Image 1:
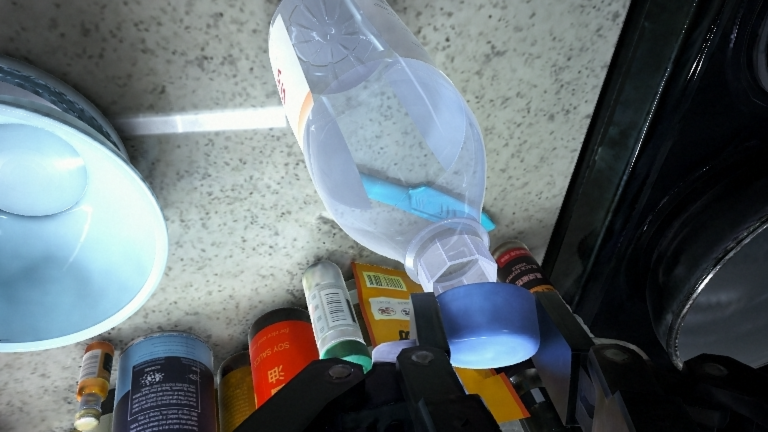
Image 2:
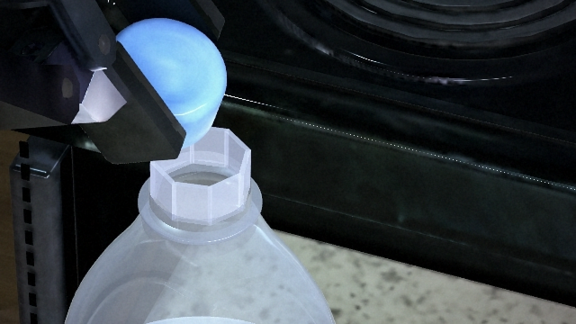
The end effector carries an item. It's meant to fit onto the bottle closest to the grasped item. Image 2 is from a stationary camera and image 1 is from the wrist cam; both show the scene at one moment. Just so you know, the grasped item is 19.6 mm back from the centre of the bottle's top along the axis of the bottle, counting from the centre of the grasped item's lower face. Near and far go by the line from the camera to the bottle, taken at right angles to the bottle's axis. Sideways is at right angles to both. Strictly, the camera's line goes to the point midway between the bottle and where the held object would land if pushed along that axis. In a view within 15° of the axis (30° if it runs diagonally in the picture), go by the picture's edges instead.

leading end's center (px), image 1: (481, 304)
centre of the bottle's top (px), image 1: (463, 284)
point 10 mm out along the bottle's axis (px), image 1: (474, 305)
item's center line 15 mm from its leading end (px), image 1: (486, 352)
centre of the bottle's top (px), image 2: (200, 156)
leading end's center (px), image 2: (155, 97)
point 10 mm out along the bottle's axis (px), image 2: (200, 127)
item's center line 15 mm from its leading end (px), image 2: (168, 67)
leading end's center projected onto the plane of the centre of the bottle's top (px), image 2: (156, 155)
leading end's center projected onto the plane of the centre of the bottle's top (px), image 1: (457, 262)
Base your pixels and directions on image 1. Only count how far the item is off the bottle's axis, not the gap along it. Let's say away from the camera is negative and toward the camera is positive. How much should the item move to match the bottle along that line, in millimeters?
-11 mm
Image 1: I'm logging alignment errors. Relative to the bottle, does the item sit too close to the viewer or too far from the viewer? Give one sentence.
It sits too close to the viewer.
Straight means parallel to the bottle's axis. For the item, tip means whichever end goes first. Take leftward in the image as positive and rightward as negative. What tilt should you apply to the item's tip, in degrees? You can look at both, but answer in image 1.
20°
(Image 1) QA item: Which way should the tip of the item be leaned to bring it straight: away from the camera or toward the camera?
The tip should be leaned 11° away from the camera.
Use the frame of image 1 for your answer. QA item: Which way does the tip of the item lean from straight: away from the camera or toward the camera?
The tip leans 11° toward the camera.
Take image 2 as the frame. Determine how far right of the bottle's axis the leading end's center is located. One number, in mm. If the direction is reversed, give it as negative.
-12
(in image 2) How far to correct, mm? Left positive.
-12 mm
